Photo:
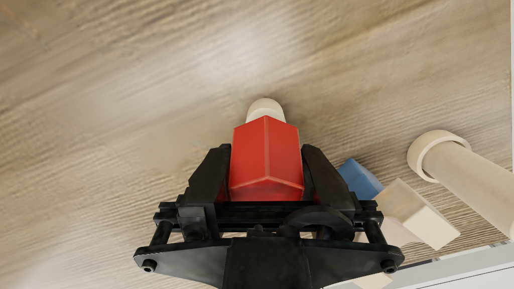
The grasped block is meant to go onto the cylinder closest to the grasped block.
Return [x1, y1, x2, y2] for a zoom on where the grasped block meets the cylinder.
[190, 100, 340, 250]
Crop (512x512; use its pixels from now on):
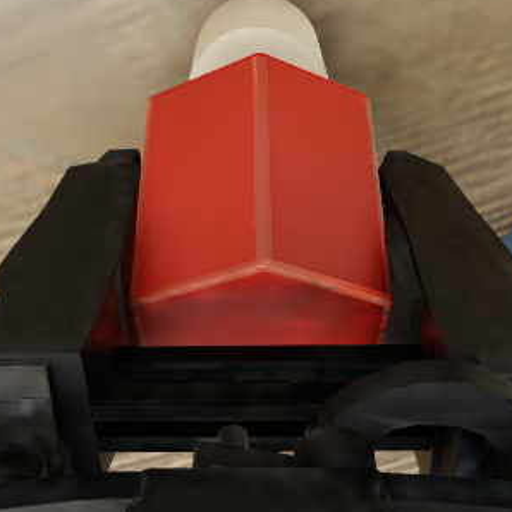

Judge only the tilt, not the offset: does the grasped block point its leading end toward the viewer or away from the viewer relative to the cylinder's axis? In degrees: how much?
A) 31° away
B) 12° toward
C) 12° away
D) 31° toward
D

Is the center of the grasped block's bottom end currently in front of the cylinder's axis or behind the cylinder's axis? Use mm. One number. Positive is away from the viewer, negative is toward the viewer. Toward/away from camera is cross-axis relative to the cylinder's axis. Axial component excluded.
1.5

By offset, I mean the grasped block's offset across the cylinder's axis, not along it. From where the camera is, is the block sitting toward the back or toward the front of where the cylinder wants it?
back
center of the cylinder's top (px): [258, 95]
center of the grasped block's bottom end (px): [258, 133]
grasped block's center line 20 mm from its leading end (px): [259, 226]
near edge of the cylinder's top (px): [256, 24]
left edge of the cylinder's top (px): [186, 97]
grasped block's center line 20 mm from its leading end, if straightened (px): [259, 178]
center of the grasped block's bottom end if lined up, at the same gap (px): [259, 125]
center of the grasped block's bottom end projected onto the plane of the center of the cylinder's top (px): [257, 102]
